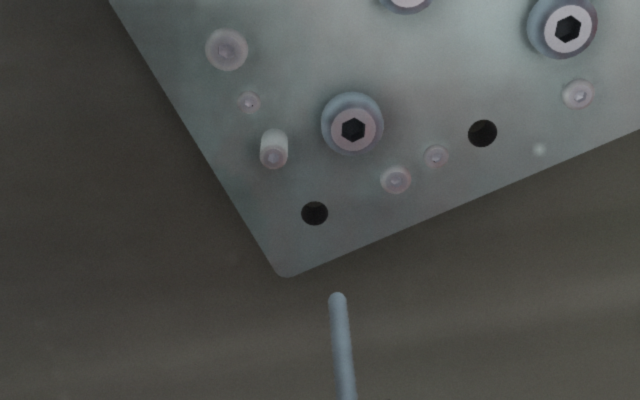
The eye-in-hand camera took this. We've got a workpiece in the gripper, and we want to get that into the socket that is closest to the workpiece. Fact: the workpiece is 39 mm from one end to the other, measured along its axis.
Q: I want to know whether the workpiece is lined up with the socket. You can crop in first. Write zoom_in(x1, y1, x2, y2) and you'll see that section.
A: zoom_in(150, 110, 440, 400)
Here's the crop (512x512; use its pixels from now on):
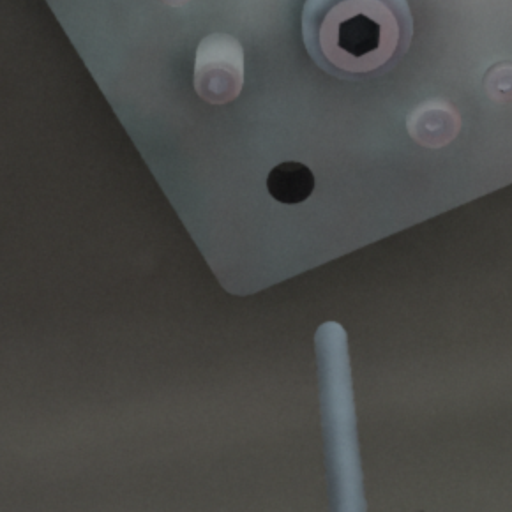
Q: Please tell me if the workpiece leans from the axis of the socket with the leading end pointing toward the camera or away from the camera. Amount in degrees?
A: Toward, 1°
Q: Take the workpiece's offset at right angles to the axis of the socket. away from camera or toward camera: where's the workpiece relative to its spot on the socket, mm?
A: away from camera, 2 mm
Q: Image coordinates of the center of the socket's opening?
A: (290, 182)
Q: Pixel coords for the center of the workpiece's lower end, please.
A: (330, 333)
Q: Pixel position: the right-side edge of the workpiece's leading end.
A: (347, 331)
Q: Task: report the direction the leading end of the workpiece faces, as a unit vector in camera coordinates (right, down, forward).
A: [-0.04, -0.46, 0.89]
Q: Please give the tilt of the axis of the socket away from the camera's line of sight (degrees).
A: 27°
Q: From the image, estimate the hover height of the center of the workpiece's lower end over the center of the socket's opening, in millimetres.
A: 30 mm
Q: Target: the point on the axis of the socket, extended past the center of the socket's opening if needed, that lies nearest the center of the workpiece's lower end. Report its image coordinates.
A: (298, 317)
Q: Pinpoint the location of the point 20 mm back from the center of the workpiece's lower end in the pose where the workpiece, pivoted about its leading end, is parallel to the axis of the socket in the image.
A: (342, 459)
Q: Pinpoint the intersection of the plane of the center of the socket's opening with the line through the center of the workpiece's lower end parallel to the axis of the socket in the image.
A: (317, 196)
